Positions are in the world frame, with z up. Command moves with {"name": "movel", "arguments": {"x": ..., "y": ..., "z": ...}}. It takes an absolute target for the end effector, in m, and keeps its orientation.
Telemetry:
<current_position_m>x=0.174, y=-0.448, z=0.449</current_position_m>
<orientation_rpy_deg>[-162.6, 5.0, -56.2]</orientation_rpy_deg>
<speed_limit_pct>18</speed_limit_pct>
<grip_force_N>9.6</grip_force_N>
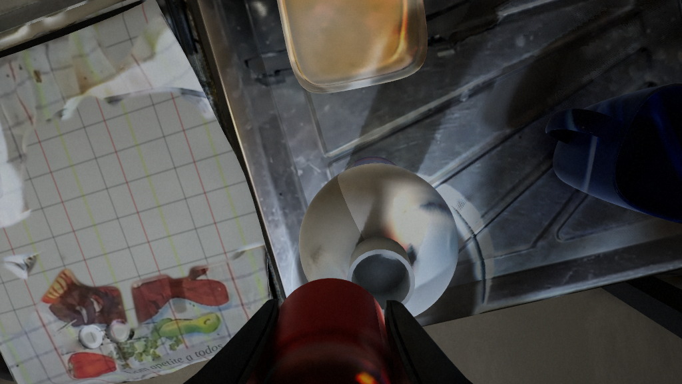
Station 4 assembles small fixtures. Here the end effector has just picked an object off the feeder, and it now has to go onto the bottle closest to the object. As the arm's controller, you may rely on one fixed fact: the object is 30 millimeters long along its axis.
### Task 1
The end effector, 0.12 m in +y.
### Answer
{"name": "movel", "arguments": {"x": 0.174, "y": -0.328, "z": 0.449}}
